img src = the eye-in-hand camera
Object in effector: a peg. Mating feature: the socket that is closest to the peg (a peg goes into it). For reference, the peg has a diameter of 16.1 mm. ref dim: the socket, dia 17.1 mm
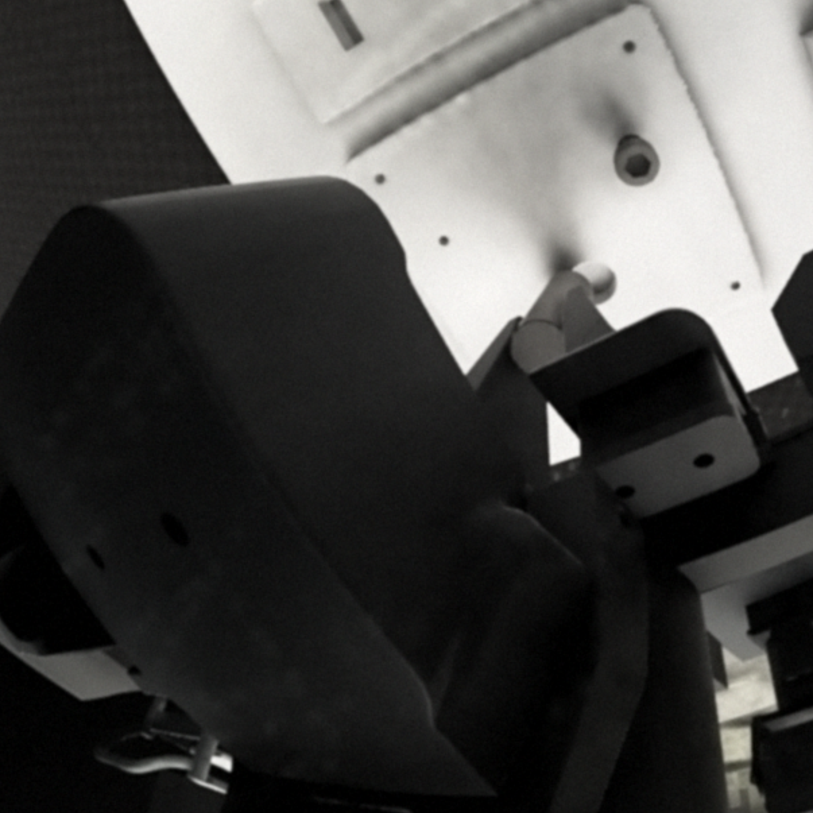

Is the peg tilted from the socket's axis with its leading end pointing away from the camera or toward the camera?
away
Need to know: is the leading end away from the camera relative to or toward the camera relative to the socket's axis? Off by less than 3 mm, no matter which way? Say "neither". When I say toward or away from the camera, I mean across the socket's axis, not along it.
neither
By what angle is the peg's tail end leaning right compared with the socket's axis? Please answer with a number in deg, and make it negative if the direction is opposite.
-8.1
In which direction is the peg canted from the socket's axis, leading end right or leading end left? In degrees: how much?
right, 8.1°
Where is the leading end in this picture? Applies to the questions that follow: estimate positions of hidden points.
(569, 293)
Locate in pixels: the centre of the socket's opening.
(592, 284)
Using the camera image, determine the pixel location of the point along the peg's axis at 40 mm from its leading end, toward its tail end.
(547, 336)
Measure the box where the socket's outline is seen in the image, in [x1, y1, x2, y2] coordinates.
[567, 261, 616, 305]
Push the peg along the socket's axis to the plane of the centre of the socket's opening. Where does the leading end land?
(569, 283)
